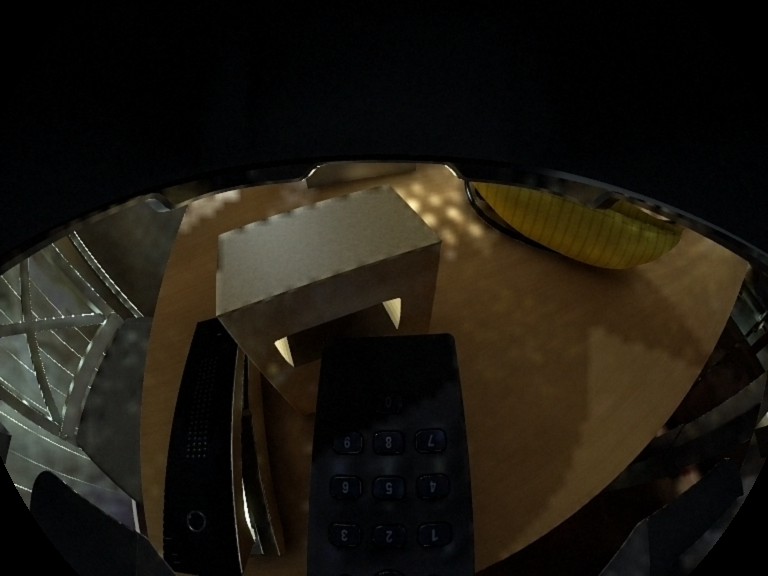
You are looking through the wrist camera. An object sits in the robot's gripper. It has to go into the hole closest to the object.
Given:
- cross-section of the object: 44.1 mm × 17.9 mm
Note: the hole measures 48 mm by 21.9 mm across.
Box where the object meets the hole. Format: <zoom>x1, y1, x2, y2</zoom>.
<zoom>190, 116, 650, 576</zoom>
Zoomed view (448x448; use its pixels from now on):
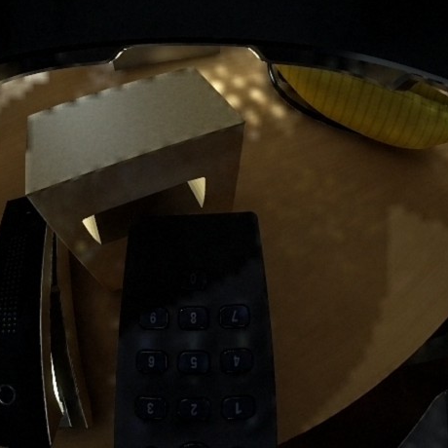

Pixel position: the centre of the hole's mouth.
(148, 213)

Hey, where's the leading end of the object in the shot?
(194, 224)

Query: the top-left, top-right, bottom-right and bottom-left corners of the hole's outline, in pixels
(80, 218), (205, 175), (204, 207), (98, 246)

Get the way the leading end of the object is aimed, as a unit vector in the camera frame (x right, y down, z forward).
[0.00, -0.77, 0.64]

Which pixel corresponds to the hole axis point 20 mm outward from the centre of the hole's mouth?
(166, 257)

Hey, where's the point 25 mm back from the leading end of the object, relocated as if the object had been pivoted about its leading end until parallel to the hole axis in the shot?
(225, 283)

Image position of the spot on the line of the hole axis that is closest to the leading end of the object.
(159, 240)

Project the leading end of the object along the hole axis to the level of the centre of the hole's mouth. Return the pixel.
(181, 199)

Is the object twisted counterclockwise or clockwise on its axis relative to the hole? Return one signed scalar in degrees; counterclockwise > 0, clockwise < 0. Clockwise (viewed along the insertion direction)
2

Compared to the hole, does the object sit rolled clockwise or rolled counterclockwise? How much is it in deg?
2° counterclockwise

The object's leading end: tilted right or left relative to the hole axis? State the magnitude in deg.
23° right

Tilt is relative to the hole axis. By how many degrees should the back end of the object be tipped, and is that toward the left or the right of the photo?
23°, toward the right.

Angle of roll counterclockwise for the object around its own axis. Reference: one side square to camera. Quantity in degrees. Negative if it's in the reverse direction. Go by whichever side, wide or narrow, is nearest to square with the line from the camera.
3
